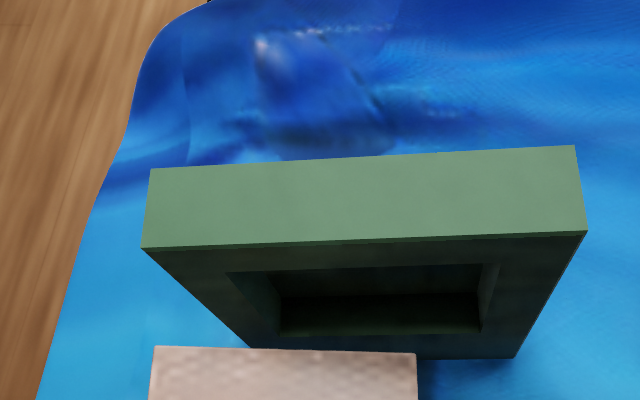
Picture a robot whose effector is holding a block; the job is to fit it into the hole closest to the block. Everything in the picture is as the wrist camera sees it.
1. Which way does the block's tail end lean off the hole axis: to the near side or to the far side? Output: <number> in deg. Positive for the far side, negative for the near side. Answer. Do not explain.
0
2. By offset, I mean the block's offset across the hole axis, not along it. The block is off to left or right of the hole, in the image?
Left
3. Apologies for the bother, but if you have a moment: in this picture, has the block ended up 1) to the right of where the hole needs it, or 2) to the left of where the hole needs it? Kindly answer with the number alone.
2
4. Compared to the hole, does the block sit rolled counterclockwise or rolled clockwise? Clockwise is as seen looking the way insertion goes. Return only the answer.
Clockwise
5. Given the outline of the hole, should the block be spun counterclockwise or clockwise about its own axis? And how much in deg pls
12° counterclockwise
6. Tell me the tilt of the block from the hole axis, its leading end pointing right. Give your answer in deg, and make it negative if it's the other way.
0
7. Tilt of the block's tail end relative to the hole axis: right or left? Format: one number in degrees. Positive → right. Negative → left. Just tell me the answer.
0
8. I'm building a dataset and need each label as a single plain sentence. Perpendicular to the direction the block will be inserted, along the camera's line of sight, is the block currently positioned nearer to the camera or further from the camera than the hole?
It is positioned further from the camera.
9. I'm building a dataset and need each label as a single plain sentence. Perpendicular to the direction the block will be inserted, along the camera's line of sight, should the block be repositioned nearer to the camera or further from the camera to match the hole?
It should be repositioned nearer to the camera.
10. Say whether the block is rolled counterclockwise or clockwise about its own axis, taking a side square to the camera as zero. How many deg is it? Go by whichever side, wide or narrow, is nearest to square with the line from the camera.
0°
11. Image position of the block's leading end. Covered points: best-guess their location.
(284, 372)
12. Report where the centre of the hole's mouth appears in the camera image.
(369, 306)
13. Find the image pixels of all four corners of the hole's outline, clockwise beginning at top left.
(223, 271), (501, 262), (480, 333), (279, 337)
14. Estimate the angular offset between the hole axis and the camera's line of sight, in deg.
74
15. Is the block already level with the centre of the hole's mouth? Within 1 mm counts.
No
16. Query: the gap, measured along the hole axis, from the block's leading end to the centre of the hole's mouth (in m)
0.0142
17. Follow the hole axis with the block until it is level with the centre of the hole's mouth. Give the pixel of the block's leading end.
(286, 318)
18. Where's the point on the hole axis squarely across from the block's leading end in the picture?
(370, 363)
